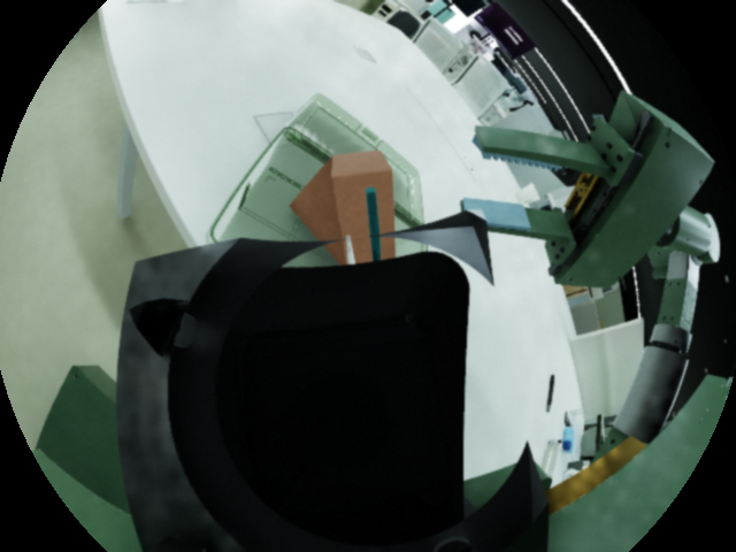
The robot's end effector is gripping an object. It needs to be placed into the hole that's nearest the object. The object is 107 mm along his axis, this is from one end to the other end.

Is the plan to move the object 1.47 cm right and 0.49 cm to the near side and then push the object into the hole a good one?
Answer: No. Tilt the object's rear end 24.3° to the near side, pivoting on its leading end. Then make that move, and guide it straight in.
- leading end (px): (352, 260)
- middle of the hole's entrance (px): (375, 234)
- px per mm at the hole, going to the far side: 1.4
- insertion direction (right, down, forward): [-0.10, -0.65, 0.75]
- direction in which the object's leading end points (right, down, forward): [-0.13, -0.90, 0.41]
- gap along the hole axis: 1.43 cm
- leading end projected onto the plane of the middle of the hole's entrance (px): (351, 245)
